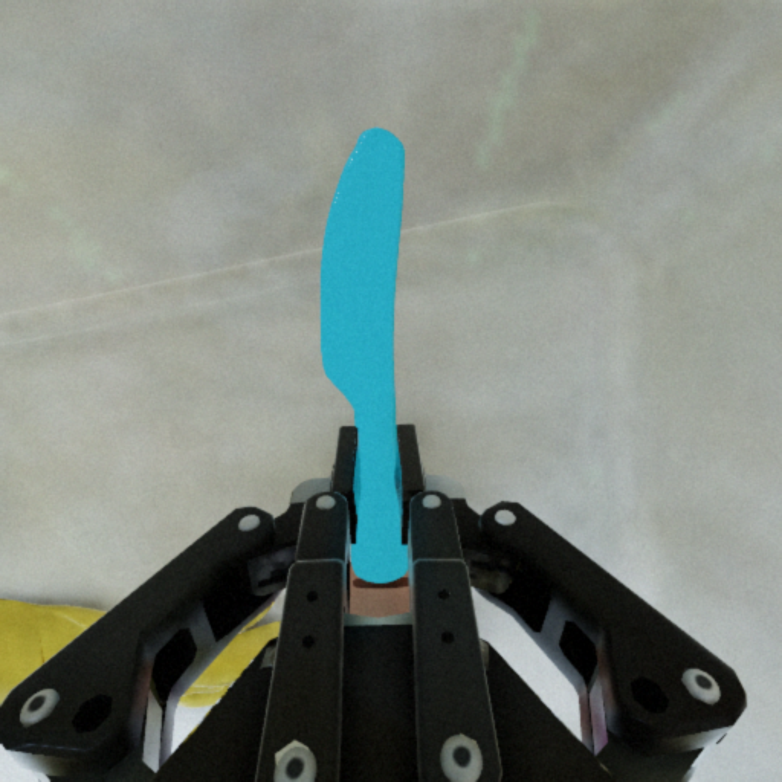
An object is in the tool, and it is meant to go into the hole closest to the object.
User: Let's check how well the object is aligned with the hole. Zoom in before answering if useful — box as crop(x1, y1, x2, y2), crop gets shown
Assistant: crop(230, 380, 500, 650)
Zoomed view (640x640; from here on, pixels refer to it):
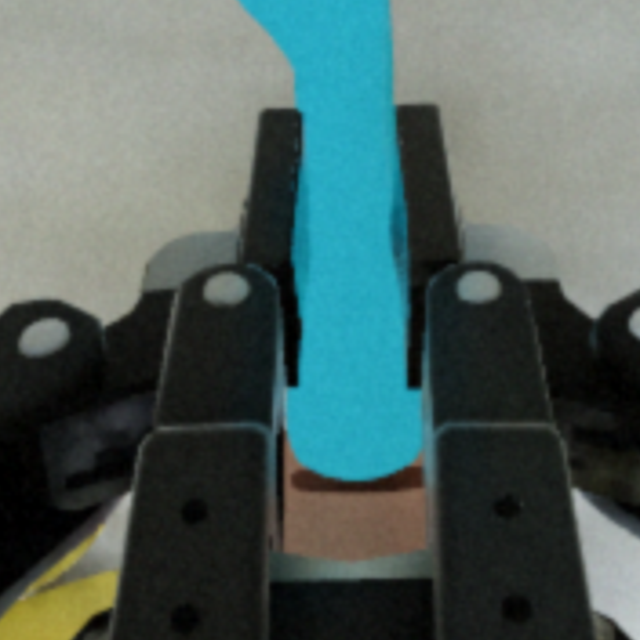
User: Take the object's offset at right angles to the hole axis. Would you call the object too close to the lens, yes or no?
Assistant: Yes
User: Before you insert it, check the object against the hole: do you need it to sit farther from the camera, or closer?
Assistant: Farther
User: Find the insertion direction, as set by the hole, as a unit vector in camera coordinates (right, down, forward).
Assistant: [0.02, 0.96, 0.28]
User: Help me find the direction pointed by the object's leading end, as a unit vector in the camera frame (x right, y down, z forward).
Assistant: [0.01, 0.87, 0.50]
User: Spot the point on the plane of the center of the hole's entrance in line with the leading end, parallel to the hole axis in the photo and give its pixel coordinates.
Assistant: (358, 491)
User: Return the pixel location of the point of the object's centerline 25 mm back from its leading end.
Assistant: (354, 381)
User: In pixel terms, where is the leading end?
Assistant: (358, 471)
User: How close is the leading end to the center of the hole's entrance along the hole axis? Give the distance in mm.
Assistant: 4.7 mm
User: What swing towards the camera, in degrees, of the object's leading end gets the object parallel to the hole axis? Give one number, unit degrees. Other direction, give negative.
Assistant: +14
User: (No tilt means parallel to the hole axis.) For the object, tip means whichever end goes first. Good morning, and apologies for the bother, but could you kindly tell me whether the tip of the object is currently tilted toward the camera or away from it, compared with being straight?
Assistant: Away
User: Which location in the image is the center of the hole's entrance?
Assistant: (361, 480)
